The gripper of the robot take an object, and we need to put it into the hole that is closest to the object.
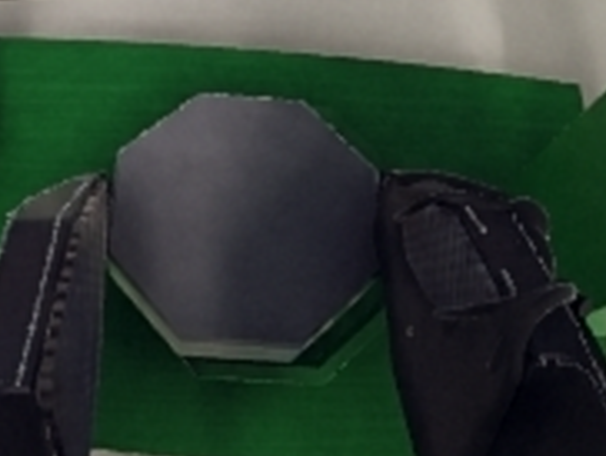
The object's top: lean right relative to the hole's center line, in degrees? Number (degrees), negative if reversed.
0

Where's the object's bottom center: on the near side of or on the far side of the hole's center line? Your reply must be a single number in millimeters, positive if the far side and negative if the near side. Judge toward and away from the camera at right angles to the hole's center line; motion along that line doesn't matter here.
-3.4

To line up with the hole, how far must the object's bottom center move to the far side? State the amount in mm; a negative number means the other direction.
3.4

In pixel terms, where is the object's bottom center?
[241, 236]

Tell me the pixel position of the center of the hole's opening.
[269, 233]

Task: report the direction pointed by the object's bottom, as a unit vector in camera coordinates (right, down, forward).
[-0.01, 0.45, 0.90]

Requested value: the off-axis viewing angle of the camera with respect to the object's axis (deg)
22°

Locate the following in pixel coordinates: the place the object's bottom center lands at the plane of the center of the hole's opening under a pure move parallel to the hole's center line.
[239, 243]

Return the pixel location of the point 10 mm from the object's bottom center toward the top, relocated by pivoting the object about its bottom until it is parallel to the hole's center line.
[245, 219]

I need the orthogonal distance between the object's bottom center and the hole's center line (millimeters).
5.9 mm
